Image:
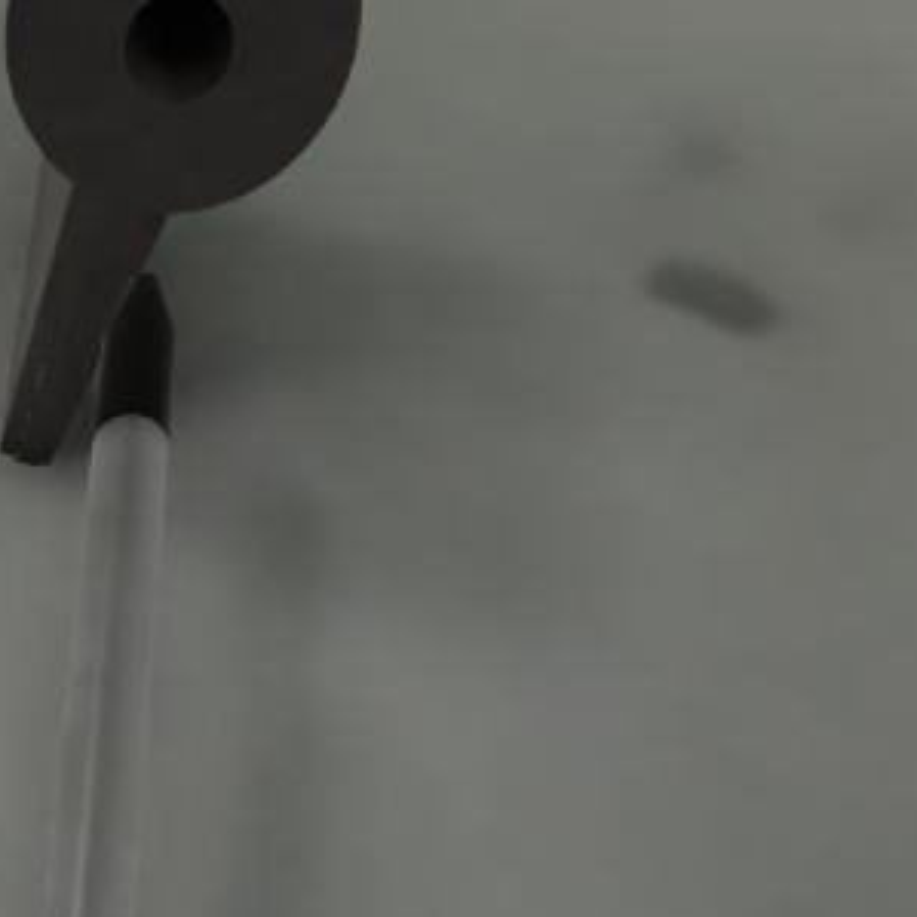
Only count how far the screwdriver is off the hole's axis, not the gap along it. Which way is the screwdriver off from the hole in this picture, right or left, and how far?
Left, 0.7 mm

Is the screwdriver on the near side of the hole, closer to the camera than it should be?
No

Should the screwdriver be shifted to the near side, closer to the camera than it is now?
Yes
